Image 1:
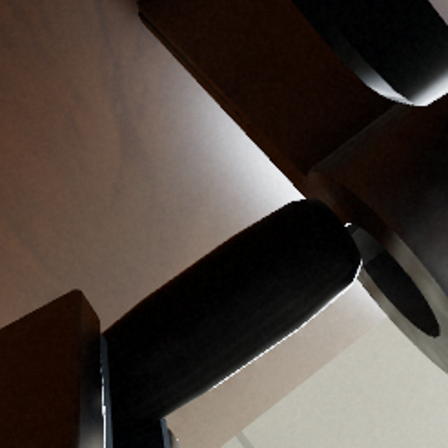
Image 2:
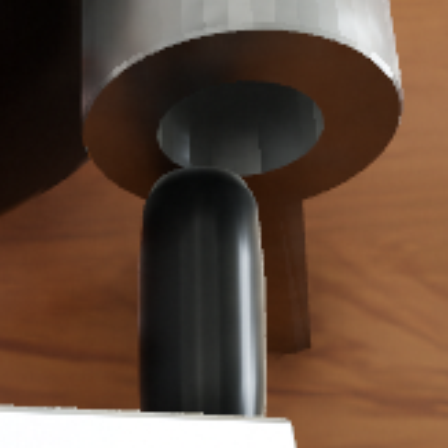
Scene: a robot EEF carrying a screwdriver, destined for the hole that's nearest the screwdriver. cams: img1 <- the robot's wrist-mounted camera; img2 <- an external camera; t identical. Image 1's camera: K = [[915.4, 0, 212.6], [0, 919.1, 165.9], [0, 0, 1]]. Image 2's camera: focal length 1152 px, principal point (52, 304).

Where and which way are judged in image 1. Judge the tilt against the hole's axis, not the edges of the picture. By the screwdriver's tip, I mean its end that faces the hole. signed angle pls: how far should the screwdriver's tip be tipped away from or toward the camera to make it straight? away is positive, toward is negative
-2°
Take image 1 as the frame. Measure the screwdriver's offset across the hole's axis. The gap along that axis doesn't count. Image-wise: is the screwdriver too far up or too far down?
Too far up
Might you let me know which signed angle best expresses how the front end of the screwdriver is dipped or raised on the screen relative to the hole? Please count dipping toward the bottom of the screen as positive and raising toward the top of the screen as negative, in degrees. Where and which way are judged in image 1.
+3°
